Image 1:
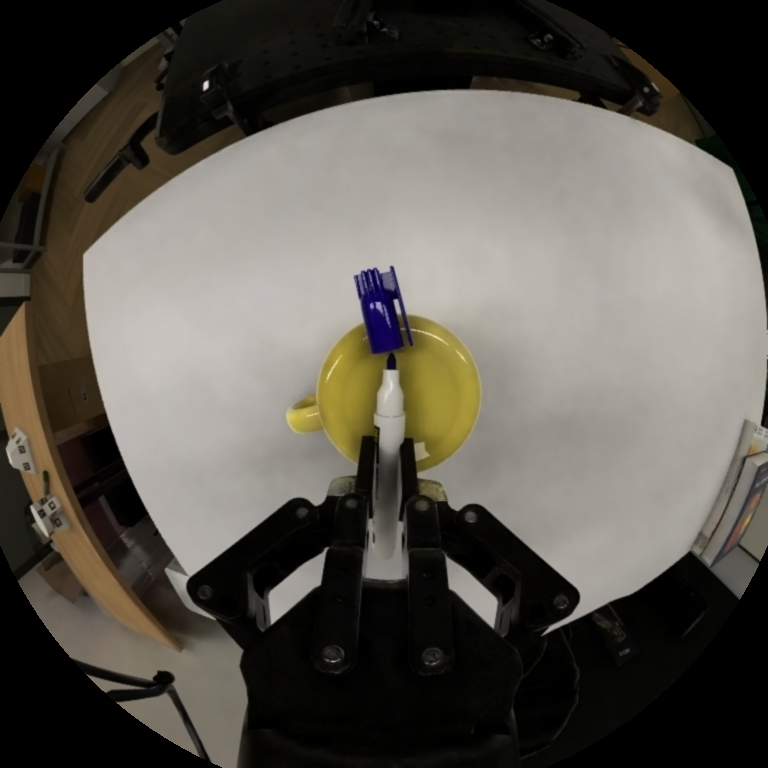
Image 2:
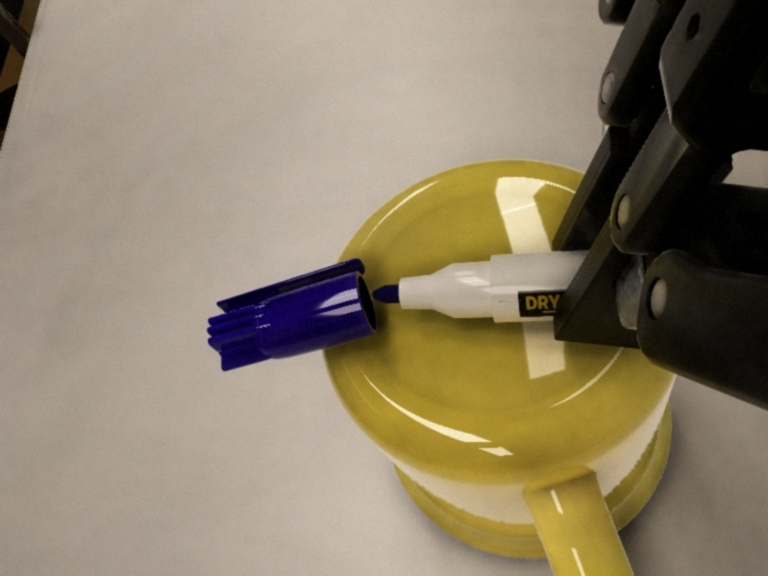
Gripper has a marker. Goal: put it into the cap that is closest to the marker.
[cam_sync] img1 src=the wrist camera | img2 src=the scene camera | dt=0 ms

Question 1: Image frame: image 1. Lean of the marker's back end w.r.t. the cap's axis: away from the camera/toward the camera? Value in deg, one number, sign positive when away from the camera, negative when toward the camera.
1

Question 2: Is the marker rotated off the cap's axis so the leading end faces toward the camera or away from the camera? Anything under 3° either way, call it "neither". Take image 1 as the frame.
neither

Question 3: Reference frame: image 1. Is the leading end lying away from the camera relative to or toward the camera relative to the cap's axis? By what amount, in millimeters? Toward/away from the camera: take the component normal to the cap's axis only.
Toward, 0.3 mm

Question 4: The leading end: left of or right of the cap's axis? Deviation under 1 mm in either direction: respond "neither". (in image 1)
Right

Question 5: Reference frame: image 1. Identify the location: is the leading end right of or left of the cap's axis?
Right

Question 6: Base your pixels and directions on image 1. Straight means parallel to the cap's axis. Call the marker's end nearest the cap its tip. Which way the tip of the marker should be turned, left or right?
It should be turned to the left.

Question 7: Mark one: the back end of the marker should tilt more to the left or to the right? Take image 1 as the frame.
right
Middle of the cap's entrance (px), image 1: (387, 350)
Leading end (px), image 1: (391, 352)
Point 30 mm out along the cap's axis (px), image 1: (401, 411)
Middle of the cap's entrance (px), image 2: (367, 302)
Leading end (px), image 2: (371, 295)
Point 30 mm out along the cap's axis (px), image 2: (491, 267)
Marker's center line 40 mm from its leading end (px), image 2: (546, 286)
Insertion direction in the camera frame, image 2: [-0.95, 0.27, 0.14]
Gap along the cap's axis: 1.4 mm
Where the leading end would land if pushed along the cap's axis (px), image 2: (366, 296)
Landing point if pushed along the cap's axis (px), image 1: (391, 349)
